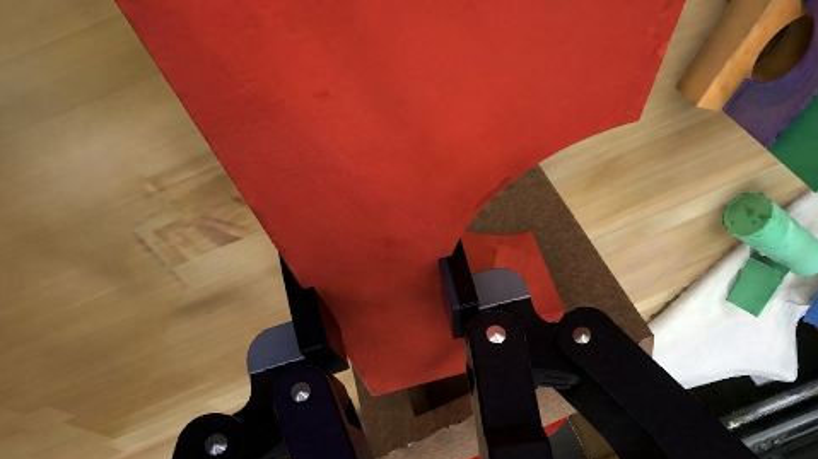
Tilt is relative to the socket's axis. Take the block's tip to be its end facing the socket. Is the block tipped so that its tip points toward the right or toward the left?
Its tip points toward the left.
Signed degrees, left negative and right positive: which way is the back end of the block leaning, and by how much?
+16°
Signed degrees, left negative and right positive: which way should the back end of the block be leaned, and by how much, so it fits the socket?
-16°
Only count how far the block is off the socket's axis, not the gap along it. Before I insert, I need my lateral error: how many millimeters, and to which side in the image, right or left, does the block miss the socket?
9.2 mm, left
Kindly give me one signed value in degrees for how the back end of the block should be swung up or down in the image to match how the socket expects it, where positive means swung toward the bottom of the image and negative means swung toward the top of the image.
-3°
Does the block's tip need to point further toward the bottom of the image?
Yes
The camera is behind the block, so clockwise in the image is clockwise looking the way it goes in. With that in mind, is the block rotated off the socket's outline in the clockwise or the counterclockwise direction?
It's rotated off in the clockwise direction.
